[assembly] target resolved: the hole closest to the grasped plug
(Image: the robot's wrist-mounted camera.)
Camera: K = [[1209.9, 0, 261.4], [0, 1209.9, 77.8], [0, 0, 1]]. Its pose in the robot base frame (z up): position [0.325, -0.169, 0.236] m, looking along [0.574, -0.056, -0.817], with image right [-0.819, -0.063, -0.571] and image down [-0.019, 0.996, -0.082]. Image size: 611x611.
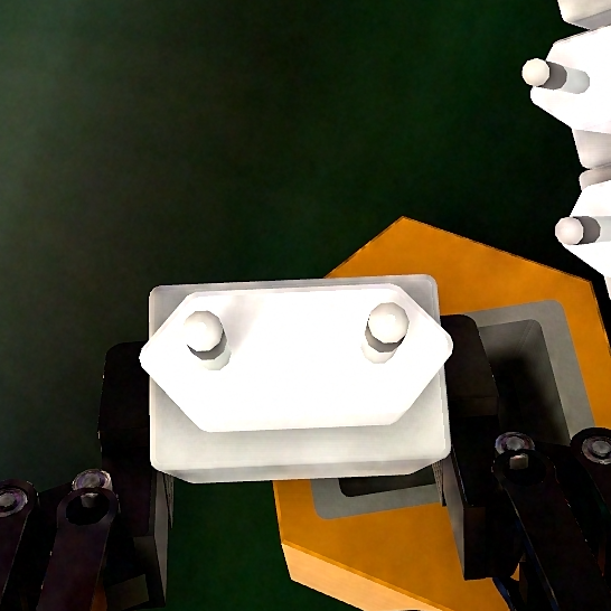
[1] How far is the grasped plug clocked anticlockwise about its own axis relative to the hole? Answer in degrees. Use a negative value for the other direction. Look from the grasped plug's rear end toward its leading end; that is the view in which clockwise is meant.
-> -6

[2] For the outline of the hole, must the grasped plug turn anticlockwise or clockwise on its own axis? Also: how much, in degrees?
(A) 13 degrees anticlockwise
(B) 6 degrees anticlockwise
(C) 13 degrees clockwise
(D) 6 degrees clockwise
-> B

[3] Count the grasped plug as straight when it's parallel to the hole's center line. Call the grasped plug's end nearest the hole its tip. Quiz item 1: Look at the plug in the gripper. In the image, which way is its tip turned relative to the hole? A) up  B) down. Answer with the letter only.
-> A

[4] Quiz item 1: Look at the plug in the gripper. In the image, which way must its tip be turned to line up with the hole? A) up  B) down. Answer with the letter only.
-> B

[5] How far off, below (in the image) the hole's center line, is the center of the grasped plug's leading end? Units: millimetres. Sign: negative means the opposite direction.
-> 0.9

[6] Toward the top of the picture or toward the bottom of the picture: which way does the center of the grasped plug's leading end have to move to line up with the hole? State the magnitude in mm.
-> Up, 0.9 mm

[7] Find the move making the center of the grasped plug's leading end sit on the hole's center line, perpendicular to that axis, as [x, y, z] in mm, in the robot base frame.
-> [-20.0, -2.8, -13.0]

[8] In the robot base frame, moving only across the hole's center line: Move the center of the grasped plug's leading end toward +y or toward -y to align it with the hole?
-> -y

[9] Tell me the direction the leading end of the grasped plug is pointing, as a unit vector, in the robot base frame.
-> [0.51, 0.29, -0.81]

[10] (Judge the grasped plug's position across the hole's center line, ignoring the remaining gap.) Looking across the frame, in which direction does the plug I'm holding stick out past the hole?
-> To the left.

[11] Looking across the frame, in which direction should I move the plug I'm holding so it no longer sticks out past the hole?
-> To the right.

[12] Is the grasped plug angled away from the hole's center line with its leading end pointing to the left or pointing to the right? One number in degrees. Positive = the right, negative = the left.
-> -1

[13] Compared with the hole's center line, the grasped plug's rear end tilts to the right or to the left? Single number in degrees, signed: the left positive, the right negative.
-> -1

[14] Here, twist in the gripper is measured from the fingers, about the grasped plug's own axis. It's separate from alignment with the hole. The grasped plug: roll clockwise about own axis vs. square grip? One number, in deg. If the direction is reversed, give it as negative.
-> 3

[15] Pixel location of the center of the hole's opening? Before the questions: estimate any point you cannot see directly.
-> (443, 405)

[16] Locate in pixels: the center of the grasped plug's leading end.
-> (297, 405)

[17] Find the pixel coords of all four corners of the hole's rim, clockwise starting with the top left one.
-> (317, 352), (539, 317), (576, 461), (341, 498)

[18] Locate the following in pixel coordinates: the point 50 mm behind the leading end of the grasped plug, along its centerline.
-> (296, 368)

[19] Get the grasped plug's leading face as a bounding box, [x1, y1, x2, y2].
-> [182, 330, 416, 483]

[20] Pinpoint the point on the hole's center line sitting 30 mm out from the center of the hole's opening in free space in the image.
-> (459, 354)

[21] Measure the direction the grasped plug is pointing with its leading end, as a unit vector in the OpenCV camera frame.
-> [0.03, 0.35, 0.94]

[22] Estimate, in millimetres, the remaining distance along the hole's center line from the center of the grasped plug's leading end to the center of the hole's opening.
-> Can't tell exactly from nearly end-on: probably 0 to 20 mm. A side view would settle it.

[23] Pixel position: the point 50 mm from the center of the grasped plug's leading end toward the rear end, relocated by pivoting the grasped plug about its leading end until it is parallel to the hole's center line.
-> (286, 309)

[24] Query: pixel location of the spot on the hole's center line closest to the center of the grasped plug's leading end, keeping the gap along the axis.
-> (445, 398)

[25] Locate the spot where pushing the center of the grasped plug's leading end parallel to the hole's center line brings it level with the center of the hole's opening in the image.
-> (298, 412)
